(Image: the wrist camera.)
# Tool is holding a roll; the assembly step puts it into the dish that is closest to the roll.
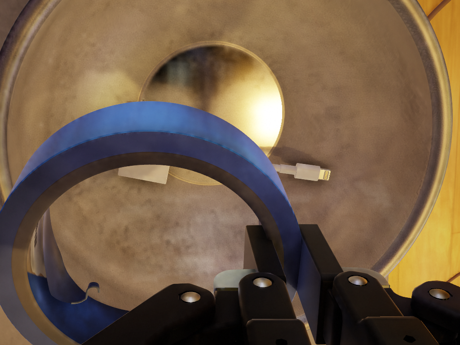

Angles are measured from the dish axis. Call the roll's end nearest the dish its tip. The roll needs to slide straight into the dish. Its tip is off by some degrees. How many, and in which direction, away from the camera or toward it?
5 degrees, toward the camera.

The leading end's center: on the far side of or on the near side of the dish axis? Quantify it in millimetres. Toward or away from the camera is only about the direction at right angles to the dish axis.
3 mm to the far side

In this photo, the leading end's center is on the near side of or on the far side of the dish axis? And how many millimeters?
3 mm to the far side

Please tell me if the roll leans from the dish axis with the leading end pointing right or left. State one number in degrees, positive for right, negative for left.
2
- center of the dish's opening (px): (231, 165)
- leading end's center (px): (154, 230)
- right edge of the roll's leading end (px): (287, 208)
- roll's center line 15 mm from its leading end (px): (153, 256)
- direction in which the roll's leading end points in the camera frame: [-0.12, -0.46, 0.88]
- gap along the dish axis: 40 mm
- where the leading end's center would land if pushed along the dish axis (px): (154, 186)
